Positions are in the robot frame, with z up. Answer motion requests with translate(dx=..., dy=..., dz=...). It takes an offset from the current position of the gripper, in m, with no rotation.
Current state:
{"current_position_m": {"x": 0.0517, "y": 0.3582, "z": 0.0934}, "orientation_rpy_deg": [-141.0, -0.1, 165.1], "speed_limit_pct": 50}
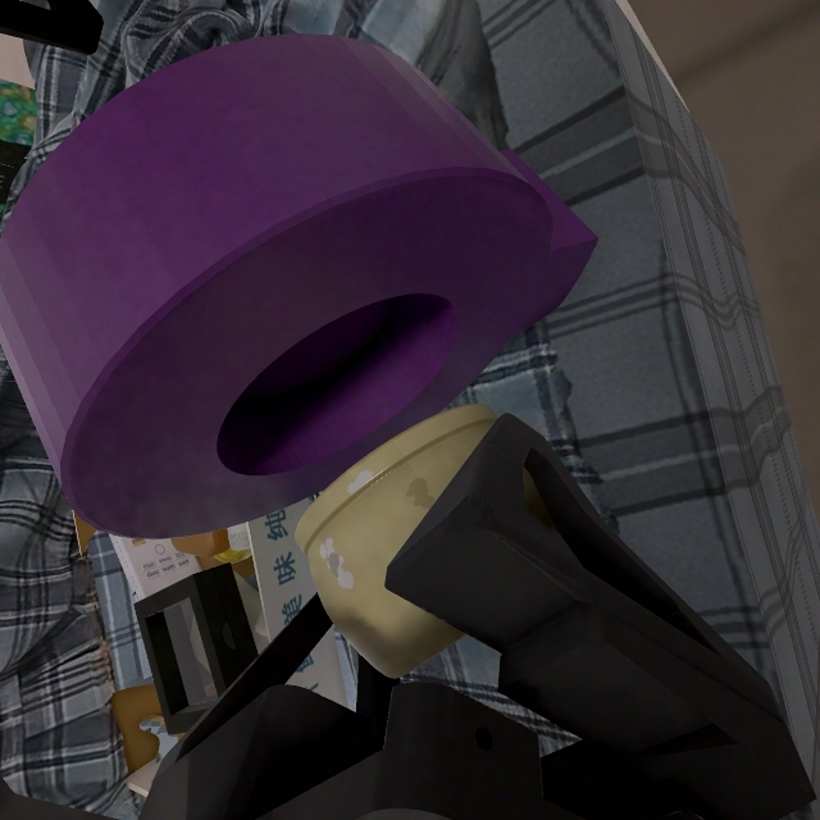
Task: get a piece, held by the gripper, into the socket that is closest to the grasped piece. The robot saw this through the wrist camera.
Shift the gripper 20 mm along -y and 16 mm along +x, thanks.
translate(dx=0.0160, dy=-0.0200, dz=0.0000)
